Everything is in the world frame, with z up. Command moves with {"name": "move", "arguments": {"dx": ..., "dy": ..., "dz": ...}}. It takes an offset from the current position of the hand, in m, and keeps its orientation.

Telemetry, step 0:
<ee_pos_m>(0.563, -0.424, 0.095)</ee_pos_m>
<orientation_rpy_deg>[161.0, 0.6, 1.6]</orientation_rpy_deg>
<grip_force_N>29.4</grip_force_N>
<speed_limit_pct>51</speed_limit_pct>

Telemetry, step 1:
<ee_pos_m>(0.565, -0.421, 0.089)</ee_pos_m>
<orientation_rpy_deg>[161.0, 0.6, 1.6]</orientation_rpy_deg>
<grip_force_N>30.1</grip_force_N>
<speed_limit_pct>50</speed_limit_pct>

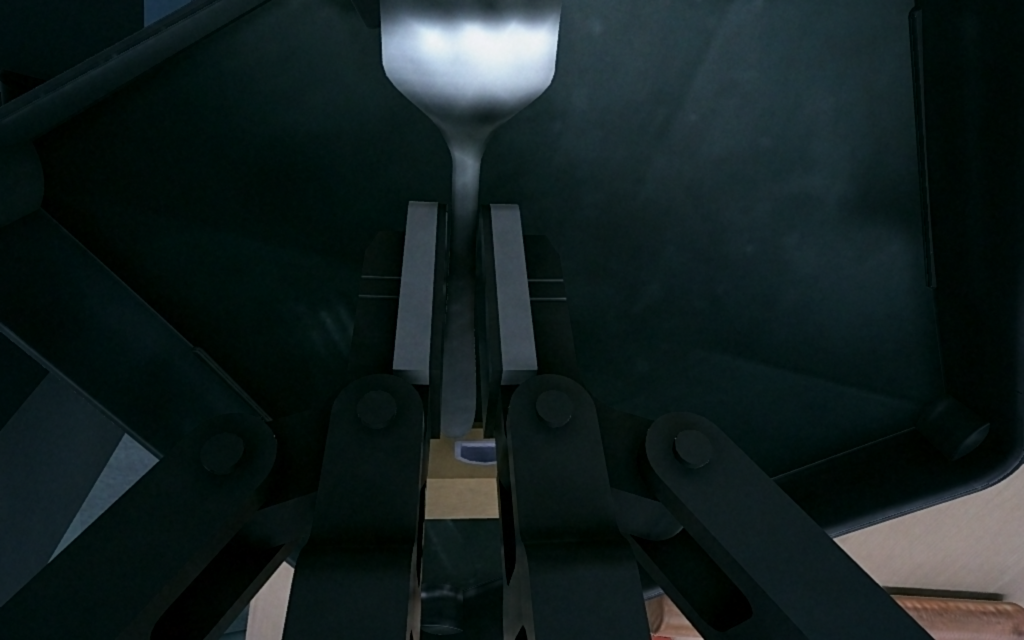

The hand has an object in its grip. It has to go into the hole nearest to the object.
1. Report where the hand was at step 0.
(0.563, -0.424, 0.095)

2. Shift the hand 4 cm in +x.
{"name": "move", "arguments": {"dx": 0.040, "dy": 0.000, "dz": 0.000}}
